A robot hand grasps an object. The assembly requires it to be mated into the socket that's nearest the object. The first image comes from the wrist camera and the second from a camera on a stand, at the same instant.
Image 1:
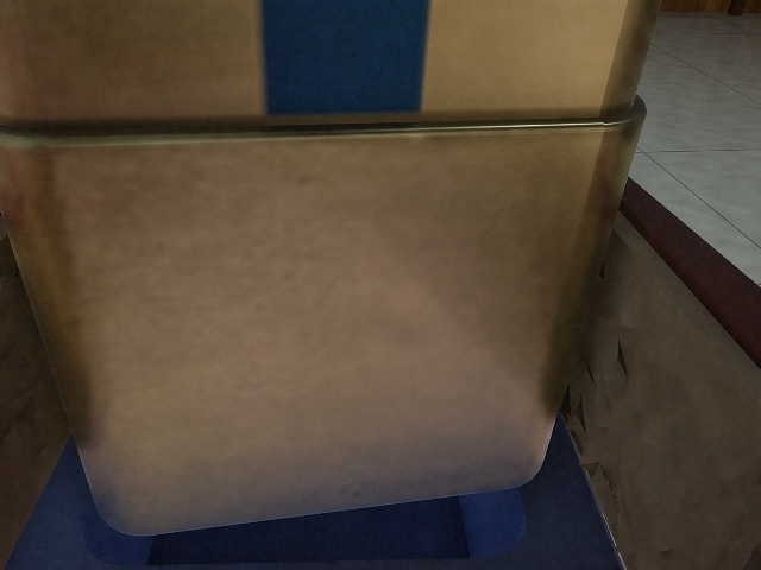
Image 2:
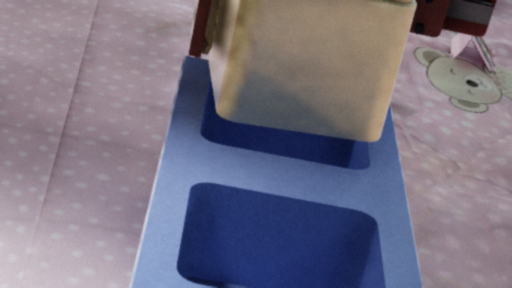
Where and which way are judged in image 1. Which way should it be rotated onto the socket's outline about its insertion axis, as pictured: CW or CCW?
CW
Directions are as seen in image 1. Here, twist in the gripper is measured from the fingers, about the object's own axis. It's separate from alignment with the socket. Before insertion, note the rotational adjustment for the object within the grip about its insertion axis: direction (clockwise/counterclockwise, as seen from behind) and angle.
Clockwise, 8°
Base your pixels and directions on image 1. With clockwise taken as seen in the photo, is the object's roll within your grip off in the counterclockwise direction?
Yes
